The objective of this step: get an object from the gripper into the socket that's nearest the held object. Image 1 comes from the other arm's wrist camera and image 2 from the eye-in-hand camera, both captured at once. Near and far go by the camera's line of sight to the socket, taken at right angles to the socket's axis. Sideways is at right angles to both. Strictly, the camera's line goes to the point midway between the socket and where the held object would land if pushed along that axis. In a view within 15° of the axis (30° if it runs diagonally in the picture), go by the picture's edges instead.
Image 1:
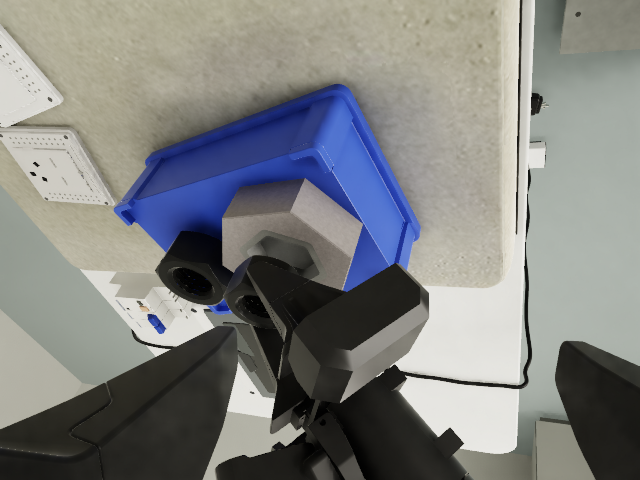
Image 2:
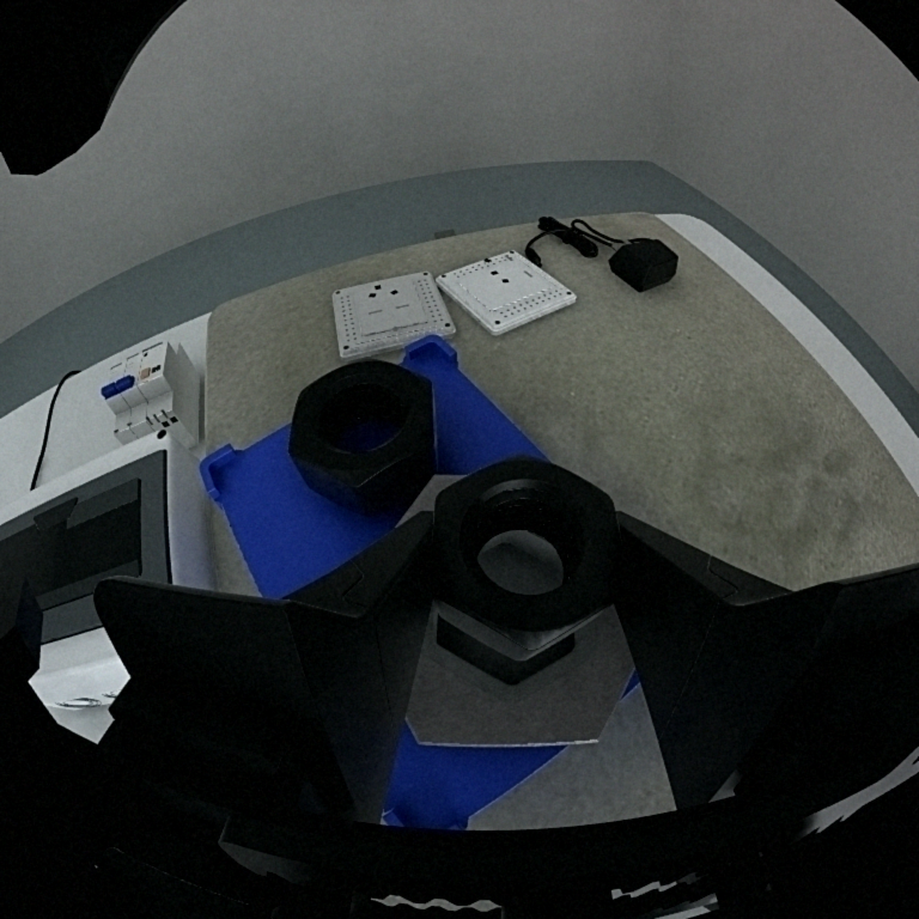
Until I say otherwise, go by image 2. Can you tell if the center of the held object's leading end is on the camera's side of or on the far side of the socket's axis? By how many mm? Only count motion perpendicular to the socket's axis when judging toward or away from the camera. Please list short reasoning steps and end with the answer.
Image 2: leading end at (517, 575), socket at (510, 600)
Image 1: leading end at (271, 276), socket at (283, 262)
Let g be the gap along the axis, d the offset away from image 2's camera, and s the offset to the right in image 2
s ≈ -0.4 mm
In image 2 it looks 6.9 mm out along the axis: 0.27 g + 0.96 d + 0.01 s = 6.9
In image 1 it looks 11.0 mm out along the axis: 0.8 g - 0.1 d - 0.58 s = 11.0
Solving: g = 13.9 mm, d = 3.3 mm
=> 3.3 mm to the far side
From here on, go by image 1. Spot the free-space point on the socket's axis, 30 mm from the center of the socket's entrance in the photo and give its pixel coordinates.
(268, 298)
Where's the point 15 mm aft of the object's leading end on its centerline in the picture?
(264, 294)
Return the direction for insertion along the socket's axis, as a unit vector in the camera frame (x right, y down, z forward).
[0.26, -0.72, 0.65]
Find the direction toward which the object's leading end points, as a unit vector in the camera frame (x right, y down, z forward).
[0.24, -0.72, 0.65]
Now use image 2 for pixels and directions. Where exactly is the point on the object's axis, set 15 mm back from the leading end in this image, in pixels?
(523, 557)
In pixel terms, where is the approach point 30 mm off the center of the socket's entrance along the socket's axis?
(522, 568)
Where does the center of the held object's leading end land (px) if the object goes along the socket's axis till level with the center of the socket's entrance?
(512, 589)
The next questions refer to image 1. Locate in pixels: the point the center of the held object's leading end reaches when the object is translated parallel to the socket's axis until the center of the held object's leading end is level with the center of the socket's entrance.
(278, 260)
